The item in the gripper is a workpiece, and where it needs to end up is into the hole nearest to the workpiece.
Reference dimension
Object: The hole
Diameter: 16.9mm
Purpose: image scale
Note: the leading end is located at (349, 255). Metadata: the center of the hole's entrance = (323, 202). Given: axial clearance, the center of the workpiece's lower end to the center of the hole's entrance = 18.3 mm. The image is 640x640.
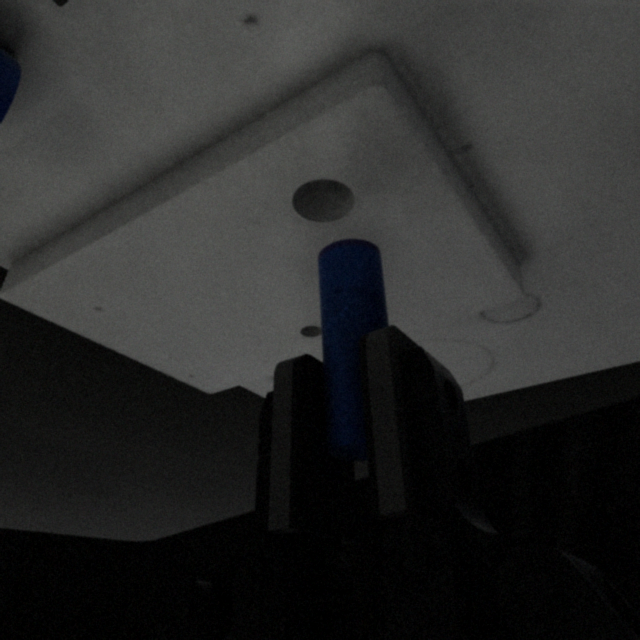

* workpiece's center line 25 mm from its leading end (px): (355, 341)
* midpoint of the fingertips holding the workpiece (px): (355, 387)
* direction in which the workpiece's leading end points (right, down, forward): [-0.04, -0.87, 0.49]
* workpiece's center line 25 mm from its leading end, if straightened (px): (352, 341)
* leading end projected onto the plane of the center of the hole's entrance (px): (346, 200)

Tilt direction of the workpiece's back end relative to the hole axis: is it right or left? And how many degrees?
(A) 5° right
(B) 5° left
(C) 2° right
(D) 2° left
C
